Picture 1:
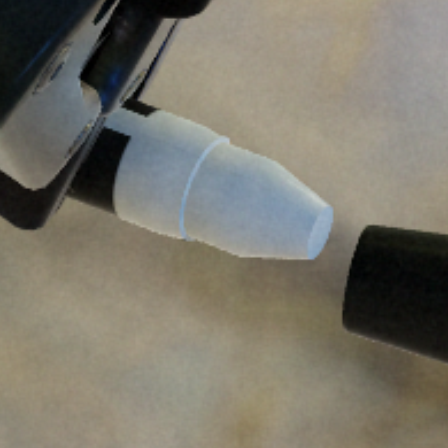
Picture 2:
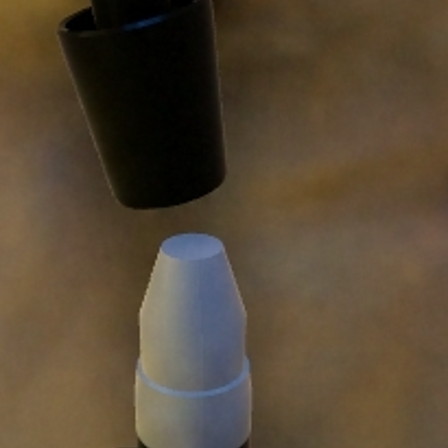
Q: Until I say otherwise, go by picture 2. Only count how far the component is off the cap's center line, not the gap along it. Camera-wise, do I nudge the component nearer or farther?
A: farther
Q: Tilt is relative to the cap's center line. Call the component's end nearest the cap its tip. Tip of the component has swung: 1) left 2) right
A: 2
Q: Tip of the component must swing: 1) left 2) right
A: 1
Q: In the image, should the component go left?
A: Yes
